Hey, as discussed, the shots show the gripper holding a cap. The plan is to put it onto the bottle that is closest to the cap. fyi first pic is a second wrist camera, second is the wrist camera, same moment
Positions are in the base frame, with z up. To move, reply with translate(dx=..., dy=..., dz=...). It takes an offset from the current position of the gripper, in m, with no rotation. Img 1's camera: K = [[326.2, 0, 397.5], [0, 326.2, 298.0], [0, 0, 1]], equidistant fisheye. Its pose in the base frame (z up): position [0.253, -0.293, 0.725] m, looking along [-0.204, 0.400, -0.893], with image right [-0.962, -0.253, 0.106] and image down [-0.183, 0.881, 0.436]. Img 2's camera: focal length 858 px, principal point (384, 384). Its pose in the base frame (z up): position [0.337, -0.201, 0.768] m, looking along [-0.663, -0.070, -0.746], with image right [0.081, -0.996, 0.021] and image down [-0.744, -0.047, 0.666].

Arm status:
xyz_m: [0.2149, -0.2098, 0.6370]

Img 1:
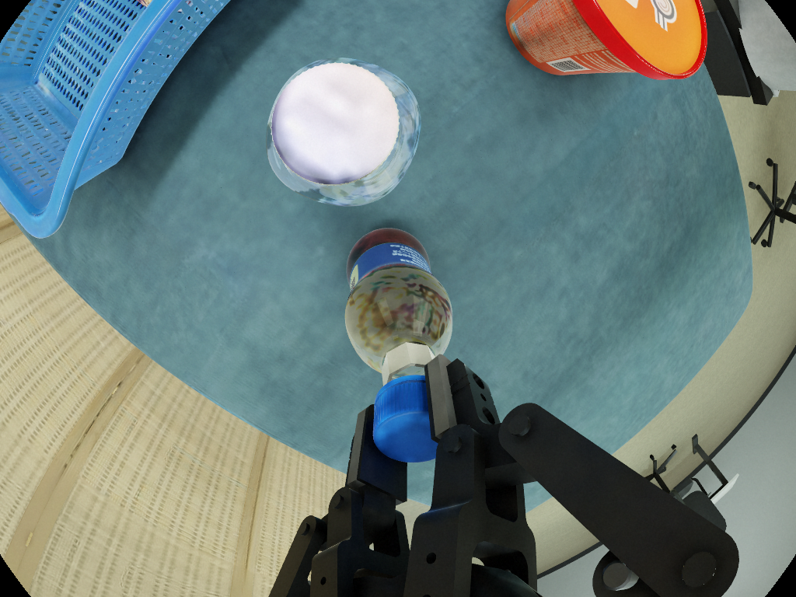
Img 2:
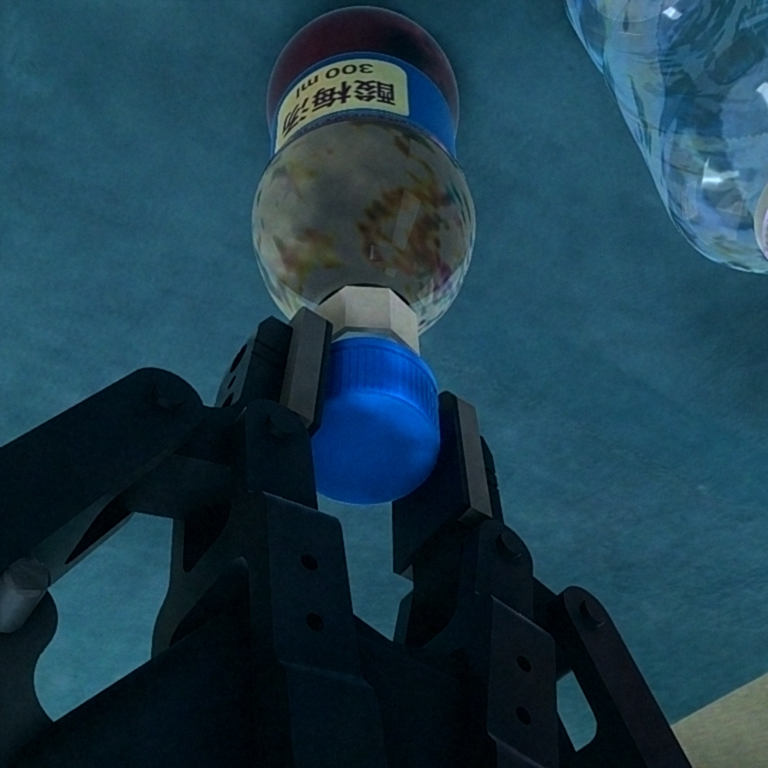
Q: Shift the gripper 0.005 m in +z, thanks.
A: translate(dx=0.0000, dy=0.0000, dz=0.0050)
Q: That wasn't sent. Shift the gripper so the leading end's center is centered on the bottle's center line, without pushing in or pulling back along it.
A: translate(dx=-0.0016, dy=-0.0001, dz=0.0000)
